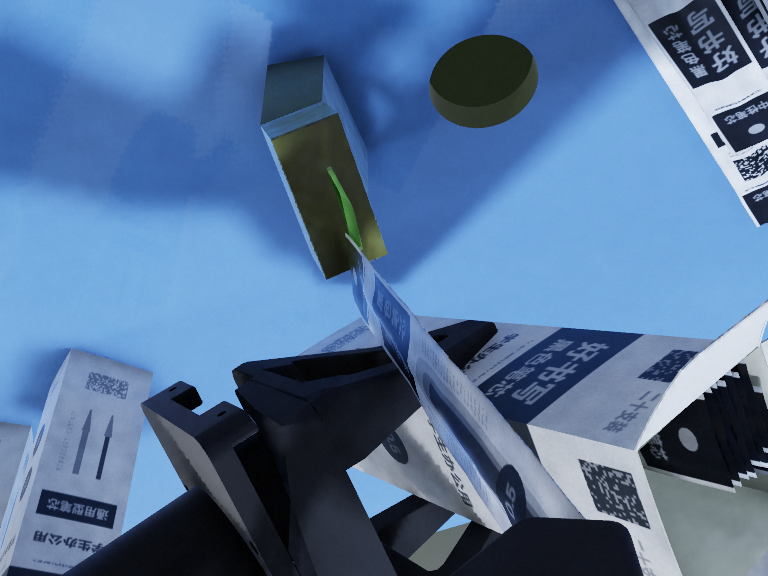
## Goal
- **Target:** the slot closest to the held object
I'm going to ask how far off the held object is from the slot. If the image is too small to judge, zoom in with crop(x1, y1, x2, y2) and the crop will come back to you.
crop(180, 20, 530, 370)
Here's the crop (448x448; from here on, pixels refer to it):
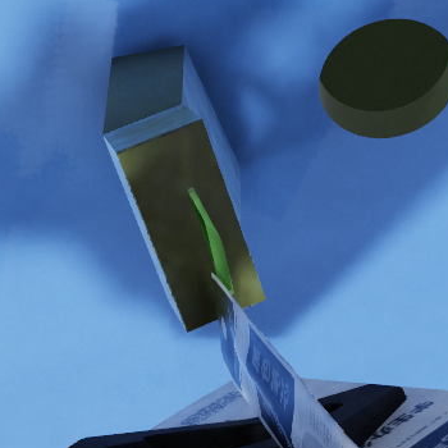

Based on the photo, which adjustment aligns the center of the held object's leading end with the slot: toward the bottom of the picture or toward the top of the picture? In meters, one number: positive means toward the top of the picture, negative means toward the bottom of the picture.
0.0193

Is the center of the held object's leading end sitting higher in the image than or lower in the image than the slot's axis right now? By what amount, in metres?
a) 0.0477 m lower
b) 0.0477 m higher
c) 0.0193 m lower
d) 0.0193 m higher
c

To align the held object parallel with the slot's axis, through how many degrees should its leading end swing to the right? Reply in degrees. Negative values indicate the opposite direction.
-1.2

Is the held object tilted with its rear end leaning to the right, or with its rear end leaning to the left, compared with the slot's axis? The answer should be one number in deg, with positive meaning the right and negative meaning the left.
-1.2

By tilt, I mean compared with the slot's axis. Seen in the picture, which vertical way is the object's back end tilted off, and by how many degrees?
Up, 3.0°
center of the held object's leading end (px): [218, 319]
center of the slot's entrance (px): [213, 241]
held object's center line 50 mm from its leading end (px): [266, 384]
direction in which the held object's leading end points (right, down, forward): [-0.24, -0.30, 0.92]
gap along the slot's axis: 0.0051 m
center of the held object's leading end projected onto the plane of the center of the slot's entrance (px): [213, 313]
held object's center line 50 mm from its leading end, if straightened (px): [270, 395]
